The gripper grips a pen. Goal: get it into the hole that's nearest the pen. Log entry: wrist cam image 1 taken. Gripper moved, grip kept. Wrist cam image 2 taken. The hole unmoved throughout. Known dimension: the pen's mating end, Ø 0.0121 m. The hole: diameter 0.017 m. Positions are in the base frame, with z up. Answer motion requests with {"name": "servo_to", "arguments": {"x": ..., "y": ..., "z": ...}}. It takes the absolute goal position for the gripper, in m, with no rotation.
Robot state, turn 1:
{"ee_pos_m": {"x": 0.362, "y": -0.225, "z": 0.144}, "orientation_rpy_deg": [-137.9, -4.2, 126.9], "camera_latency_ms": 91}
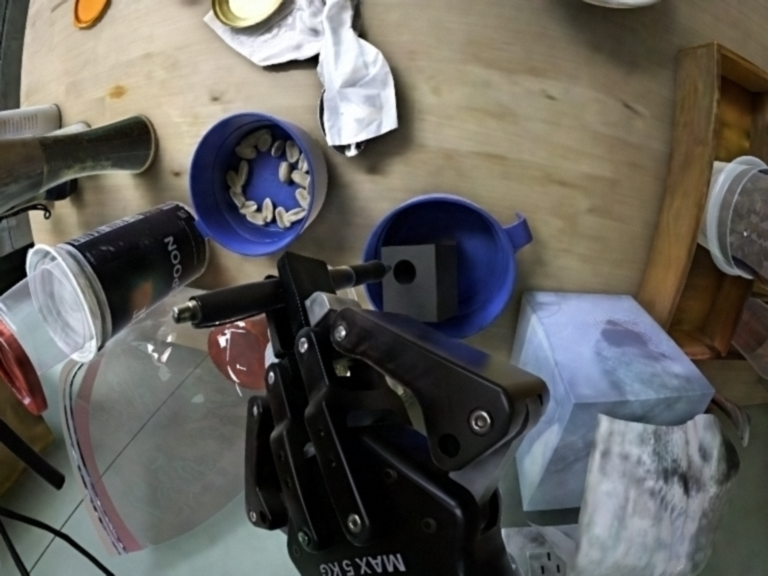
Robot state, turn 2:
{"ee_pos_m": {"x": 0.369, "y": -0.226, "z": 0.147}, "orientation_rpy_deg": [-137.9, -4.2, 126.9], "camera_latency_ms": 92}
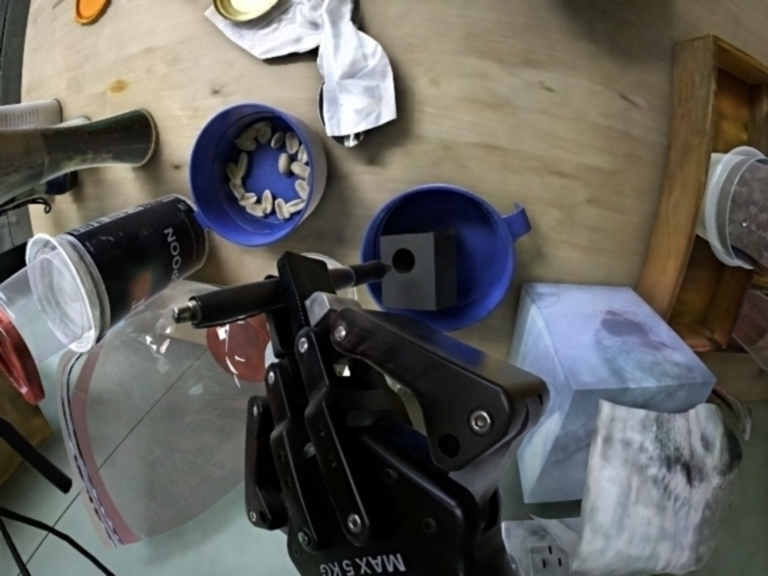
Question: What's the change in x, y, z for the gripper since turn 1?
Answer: {"x": 0.007, "y": -0.001, "z": 0.003}
